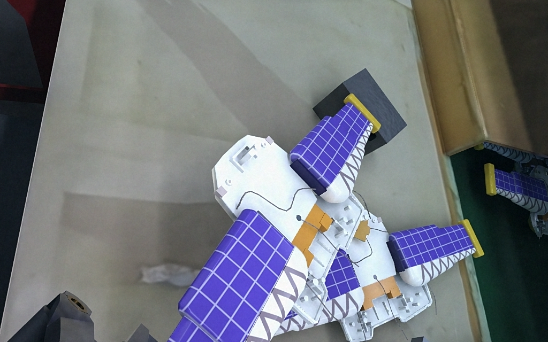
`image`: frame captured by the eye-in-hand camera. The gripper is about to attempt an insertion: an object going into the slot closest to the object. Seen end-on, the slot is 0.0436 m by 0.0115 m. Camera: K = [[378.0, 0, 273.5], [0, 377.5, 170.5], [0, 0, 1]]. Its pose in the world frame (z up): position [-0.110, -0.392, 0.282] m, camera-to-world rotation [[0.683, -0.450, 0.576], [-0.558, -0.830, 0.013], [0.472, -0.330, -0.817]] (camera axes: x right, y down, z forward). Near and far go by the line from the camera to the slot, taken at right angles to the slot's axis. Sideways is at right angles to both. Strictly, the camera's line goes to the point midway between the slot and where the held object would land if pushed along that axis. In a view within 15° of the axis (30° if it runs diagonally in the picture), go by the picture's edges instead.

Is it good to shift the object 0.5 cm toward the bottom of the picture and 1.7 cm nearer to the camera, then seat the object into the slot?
No. That move goes the wrong way. Tilt the object's tail end 10 degrees toward the top of the picture and 12 degrees further from the camera, pivoting on its leading end. Move the object 0.5 cm toward the bottom of the picture and 1.7 cm further from the camera. Then slide it straight in.
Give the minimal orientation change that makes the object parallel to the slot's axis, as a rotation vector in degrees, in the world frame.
[1, -12, -10]
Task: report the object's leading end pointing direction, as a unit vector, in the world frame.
[0.95, 0.21, -0.21]
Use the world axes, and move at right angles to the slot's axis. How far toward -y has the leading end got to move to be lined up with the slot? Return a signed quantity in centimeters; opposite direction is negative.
0.6
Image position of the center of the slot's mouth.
[359, 121]
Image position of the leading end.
[363, 111]
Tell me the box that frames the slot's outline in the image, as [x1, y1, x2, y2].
[342, 99, 377, 142]
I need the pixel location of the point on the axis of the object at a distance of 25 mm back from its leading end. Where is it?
[356, 123]
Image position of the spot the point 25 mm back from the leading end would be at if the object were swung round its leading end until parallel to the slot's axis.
[348, 122]
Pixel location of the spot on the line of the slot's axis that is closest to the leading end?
[355, 124]
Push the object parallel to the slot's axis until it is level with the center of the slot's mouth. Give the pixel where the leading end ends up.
[368, 107]
